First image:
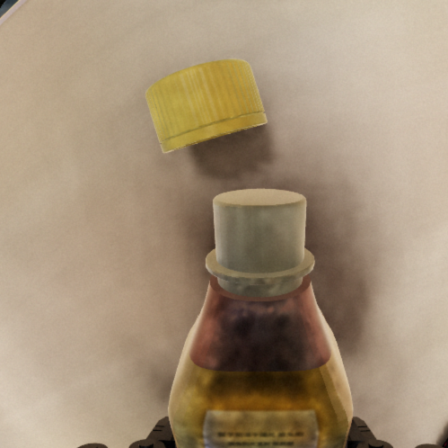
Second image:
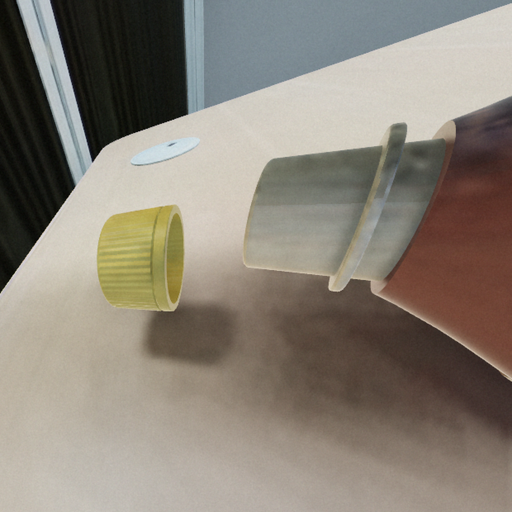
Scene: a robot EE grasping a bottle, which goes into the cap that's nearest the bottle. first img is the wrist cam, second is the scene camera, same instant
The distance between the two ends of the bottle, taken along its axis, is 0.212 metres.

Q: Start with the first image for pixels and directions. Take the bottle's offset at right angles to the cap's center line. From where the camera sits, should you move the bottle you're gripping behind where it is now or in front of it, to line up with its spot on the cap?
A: Behind

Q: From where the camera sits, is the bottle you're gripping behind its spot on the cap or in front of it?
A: In front

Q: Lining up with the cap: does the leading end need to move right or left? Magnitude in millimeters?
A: Left, 7.3 mm

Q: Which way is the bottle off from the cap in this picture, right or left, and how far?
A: Right, 7.3 mm

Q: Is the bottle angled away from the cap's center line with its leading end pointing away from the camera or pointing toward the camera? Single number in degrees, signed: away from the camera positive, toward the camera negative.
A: -2

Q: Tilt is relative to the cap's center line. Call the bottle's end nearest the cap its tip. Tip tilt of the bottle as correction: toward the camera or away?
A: As correction, the tip should be tilted 2° away from the camera.

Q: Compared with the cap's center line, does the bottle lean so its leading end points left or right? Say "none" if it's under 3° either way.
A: Right

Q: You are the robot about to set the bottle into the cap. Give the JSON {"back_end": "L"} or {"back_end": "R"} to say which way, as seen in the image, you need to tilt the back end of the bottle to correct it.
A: {"back_end": "R"}
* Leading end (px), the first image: (259, 196)
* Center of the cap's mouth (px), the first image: (215, 136)
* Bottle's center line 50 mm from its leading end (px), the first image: (260, 345)
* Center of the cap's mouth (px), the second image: (176, 260)
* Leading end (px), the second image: (257, 216)
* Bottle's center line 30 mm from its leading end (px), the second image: (446, 216)
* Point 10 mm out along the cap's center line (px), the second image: (214, 258)
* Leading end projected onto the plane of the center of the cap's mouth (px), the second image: (179, 225)
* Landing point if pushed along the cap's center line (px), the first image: (240, 128)

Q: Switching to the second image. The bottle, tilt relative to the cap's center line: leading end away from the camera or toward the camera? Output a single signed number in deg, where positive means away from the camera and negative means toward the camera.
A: 12

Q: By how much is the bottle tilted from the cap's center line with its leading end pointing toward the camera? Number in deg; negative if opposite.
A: -12
